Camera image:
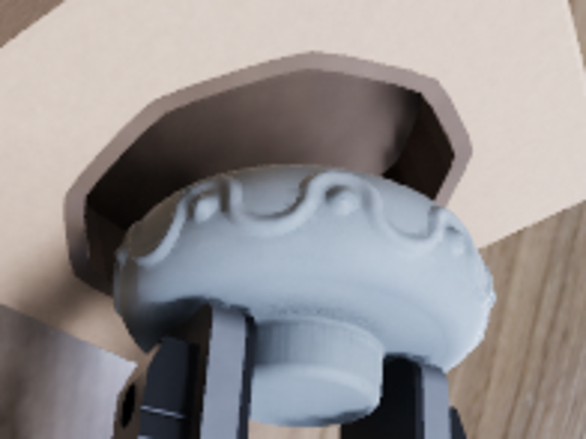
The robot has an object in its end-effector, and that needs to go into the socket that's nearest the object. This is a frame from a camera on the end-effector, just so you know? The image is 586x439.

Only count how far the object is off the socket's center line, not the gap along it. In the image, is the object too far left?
No
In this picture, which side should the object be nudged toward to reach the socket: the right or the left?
It should be nudged toward the left.
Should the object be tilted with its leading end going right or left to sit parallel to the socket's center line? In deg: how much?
left, 18 degrees
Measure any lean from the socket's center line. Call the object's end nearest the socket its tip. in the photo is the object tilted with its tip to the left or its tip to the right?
right
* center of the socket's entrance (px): (272, 209)
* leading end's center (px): (304, 257)
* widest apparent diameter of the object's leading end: 330 px
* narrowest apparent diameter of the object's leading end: 171 px
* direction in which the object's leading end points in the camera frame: [0.02, -0.91, 0.40]
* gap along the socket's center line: 10.4 mm
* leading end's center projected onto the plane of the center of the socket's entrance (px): (288, 209)
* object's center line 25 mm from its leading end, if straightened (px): (347, 389)
